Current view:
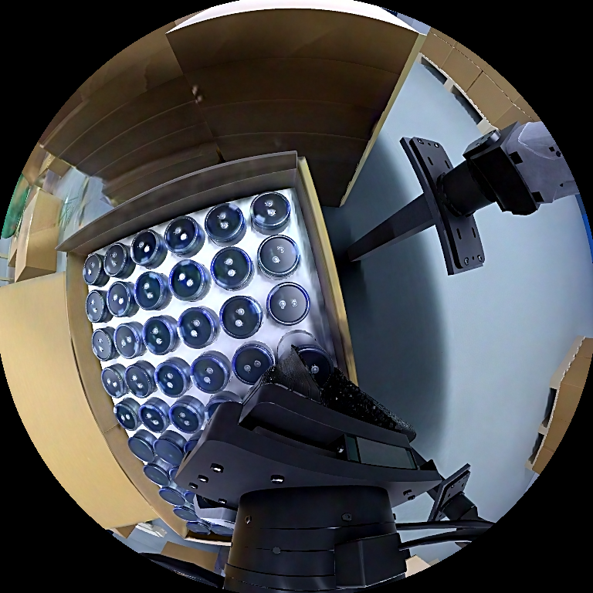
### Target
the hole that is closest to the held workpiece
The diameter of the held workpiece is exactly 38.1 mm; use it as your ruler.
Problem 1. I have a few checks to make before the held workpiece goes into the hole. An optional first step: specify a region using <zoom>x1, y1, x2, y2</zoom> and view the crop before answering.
<zoom>250, 300, 350, 400</zoom>
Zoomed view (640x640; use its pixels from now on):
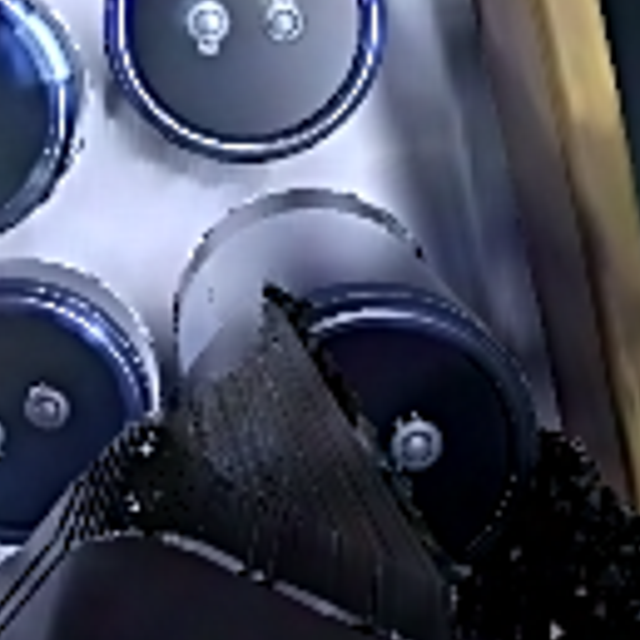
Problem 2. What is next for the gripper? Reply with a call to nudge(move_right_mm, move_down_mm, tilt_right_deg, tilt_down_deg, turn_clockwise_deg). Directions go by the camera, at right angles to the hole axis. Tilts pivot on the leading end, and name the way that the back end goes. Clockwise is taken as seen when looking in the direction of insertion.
nudge(0.6, -0.6, -2, -3, 0)
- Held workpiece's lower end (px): (309, 335)
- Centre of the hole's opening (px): (306, 316)
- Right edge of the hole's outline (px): (435, 312)
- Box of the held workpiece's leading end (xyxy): [177, 207, 438, 455]
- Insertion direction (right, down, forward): [-0.10, 0.03, 0.99]
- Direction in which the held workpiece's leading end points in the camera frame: [-0.14, -0.03, 0.99]
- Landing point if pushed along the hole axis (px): (302, 320)
